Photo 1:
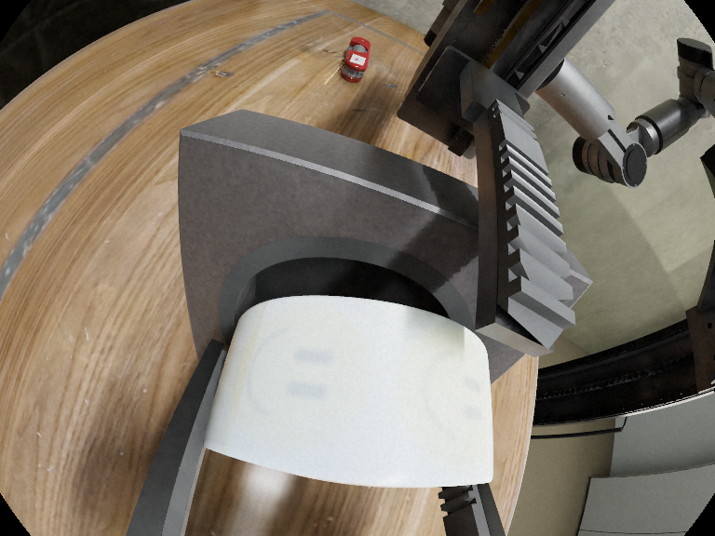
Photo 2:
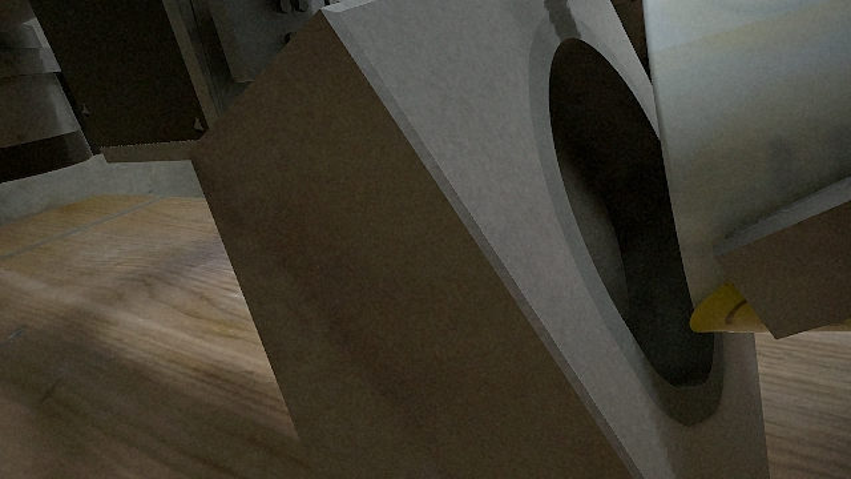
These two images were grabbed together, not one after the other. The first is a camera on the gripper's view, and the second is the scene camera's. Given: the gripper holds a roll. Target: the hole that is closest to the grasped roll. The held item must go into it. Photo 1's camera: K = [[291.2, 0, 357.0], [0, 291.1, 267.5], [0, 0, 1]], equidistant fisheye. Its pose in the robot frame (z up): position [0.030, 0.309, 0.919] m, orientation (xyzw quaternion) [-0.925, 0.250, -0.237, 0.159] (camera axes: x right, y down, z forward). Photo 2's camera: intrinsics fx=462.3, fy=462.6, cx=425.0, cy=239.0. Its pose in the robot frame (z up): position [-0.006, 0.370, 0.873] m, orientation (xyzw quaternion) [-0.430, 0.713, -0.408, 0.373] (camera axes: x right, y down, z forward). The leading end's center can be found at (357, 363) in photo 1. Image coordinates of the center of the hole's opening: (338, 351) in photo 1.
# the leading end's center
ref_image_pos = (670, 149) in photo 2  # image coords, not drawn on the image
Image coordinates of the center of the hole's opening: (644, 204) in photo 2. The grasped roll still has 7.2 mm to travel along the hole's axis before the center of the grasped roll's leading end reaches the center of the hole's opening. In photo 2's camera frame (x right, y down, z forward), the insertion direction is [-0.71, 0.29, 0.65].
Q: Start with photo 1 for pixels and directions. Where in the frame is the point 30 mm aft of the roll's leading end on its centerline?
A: (340, 477)

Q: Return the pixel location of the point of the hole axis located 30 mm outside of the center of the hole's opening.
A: (318, 447)

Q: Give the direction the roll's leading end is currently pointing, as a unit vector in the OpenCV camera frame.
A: [0.13, -0.77, 0.62]

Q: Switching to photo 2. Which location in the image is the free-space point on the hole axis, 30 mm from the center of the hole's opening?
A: (849, 135)

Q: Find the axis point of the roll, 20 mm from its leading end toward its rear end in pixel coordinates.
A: (809, 122)

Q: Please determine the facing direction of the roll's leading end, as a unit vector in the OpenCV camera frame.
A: [-0.85, 0.12, 0.52]

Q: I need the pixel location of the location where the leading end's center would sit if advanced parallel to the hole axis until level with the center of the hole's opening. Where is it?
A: (631, 164)

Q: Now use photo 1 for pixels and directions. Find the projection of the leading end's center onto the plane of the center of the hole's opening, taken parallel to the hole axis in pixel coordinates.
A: (360, 343)

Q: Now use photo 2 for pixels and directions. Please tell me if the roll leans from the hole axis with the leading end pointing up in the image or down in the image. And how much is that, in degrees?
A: Up, 12°

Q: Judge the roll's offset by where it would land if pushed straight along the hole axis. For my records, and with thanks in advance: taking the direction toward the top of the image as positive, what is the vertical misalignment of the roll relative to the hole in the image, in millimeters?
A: +8 mm

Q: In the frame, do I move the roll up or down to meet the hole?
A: down

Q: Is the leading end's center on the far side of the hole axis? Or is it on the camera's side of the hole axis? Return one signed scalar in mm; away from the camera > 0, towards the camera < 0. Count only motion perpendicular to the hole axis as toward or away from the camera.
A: 2

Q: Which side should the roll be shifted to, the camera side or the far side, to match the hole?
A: The camera side, 2 mm.

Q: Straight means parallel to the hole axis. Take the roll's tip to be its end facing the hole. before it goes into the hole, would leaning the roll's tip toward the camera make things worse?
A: yes

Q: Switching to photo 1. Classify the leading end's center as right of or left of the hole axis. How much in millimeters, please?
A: Right, 6 mm

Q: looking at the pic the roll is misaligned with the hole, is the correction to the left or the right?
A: to the left
